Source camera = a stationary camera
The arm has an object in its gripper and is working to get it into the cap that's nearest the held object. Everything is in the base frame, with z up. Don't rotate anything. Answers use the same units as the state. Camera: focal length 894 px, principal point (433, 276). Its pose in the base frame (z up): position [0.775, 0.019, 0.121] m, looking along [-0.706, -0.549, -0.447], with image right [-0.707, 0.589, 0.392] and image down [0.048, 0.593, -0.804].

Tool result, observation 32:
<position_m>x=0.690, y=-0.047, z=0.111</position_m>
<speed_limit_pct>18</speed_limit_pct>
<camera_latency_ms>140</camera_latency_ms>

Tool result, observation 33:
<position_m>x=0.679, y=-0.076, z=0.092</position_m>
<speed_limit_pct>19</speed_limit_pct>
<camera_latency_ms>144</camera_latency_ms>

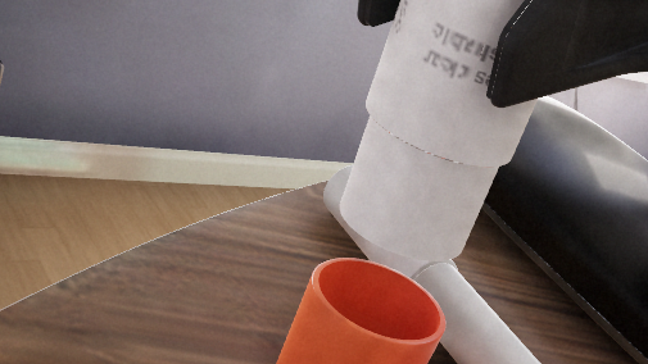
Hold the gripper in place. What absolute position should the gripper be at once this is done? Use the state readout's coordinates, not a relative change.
x=0.679, y=-0.076, z=0.092
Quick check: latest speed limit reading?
19%
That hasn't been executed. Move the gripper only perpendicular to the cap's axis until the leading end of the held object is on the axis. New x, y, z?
x=0.679, y=-0.073, z=0.092
